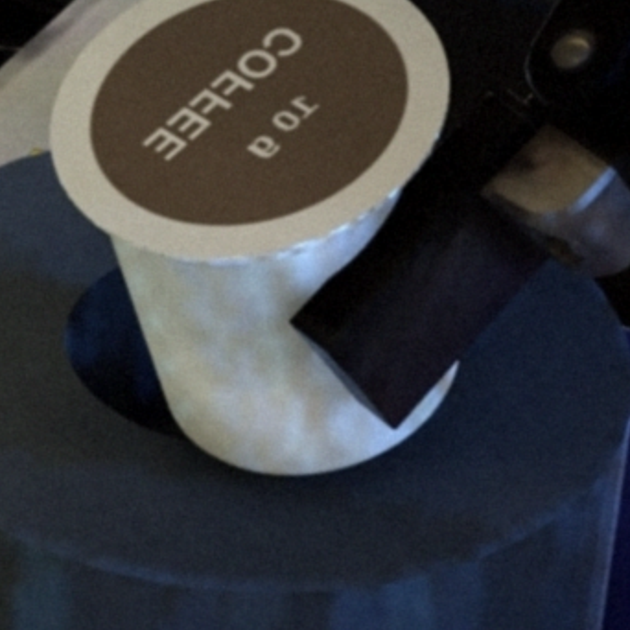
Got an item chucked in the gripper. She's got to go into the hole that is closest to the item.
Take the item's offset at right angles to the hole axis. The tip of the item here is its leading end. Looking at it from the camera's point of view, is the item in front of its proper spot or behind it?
front
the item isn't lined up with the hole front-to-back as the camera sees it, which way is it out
forward, toward the camera
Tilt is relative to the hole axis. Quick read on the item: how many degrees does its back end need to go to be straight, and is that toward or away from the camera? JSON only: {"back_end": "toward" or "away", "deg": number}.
{"back_end": "away", "deg": 14}
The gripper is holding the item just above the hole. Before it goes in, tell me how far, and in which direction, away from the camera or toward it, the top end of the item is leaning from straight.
14 degrees, toward the camera
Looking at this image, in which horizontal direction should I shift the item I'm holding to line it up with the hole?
To the left.
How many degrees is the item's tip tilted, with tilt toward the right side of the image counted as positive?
13°
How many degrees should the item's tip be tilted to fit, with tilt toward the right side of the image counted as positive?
-13°
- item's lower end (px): (312, 363)
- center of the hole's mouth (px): (239, 343)
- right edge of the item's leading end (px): (462, 355)
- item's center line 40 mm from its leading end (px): (258, 144)
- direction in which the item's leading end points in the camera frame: [0.21, 0.65, 0.73]
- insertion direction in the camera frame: [-0.04, 0.81, 0.59]
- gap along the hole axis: 7 mm
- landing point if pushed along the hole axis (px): (308, 407)
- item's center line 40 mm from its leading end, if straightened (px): (338, 93)
